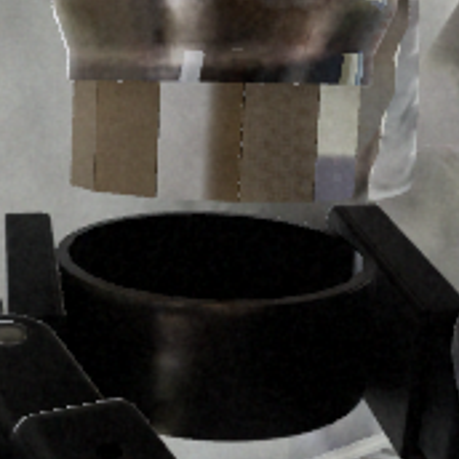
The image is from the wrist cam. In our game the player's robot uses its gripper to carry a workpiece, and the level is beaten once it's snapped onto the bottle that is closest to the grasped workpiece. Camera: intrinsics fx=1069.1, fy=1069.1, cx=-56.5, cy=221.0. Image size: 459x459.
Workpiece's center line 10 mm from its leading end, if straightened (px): (207, 321)
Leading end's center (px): (210, 251)
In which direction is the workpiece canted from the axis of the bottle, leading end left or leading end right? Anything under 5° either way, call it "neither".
neither
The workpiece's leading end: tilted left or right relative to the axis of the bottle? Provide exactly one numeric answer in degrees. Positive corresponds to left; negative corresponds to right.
0
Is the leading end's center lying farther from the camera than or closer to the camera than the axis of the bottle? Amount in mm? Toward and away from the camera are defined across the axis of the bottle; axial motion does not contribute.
Unclear from this view: somewhere between 15.0 mm closer and 5.0 mm farther. I'd look again from closer, or from another side.
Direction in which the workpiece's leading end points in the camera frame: [-0.03, -0.96, -0.27]
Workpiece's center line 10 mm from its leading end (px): (208, 317)
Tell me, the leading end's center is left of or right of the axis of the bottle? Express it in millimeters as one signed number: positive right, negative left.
0.5
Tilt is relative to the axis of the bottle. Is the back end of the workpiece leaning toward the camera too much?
No
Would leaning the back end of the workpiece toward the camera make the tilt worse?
No
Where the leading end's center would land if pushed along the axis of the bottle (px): (213, 189)
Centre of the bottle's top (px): (209, 189)
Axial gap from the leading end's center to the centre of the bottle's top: 8.8 mm
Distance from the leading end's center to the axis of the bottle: 0.5 mm
